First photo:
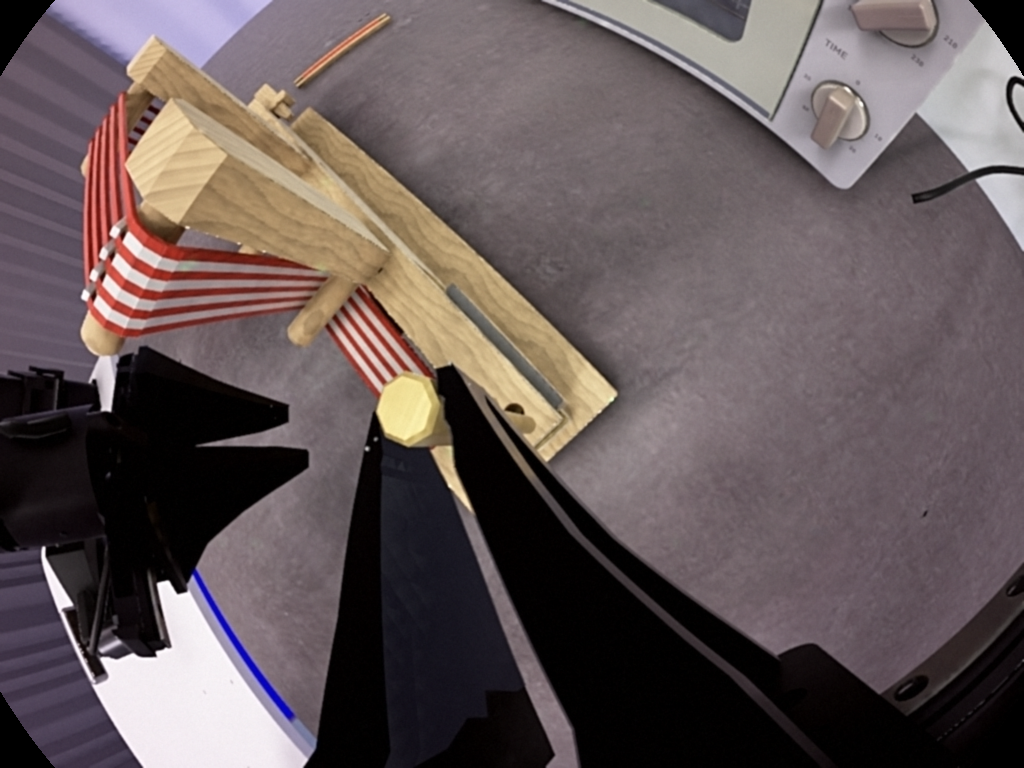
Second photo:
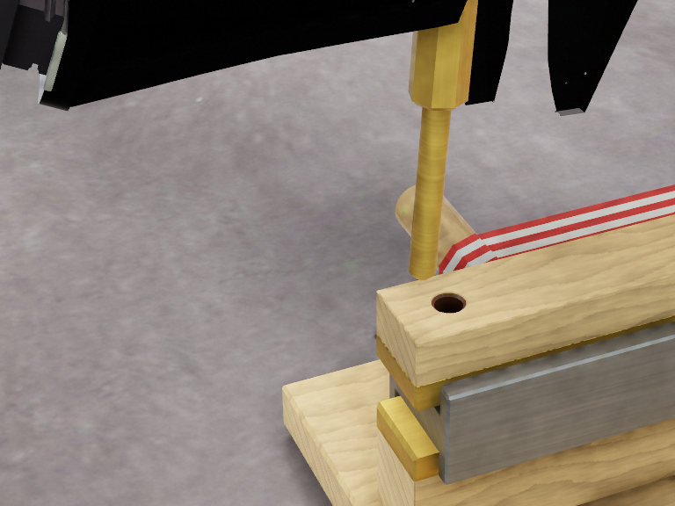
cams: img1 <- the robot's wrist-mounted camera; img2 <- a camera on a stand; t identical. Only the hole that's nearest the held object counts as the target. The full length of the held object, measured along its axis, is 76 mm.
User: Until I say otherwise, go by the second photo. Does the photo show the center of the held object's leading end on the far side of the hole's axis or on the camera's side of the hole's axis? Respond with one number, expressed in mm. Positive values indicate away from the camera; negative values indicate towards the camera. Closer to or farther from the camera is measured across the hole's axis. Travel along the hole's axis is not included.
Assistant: -5.6

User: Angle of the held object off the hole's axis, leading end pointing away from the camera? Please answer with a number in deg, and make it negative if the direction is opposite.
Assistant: -4

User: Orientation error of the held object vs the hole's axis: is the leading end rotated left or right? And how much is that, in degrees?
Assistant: 4 degrees left

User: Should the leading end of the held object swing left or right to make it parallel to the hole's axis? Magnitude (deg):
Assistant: 4 degrees right
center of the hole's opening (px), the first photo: [514, 413]
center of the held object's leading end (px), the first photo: [528, 425]
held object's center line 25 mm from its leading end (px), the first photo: [504, 422]
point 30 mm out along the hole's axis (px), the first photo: [492, 411]
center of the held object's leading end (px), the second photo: [421, 276]
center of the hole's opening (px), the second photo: [448, 302]
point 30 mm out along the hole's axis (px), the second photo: [451, 188]
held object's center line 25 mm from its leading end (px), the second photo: [430, 174]
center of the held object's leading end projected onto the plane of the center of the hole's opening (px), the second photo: [421, 316]
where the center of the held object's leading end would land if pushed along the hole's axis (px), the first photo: [533, 425]

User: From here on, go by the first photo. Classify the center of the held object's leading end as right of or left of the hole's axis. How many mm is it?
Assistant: 7.1 mm right

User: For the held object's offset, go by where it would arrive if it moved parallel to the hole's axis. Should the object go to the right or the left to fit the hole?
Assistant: It should go to the left.

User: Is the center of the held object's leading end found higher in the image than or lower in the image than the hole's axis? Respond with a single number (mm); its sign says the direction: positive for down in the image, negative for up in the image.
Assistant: 4.2

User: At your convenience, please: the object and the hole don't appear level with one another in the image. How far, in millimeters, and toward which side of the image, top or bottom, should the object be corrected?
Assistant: Toward the top, 4.2 mm

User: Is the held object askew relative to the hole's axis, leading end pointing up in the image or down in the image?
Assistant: down
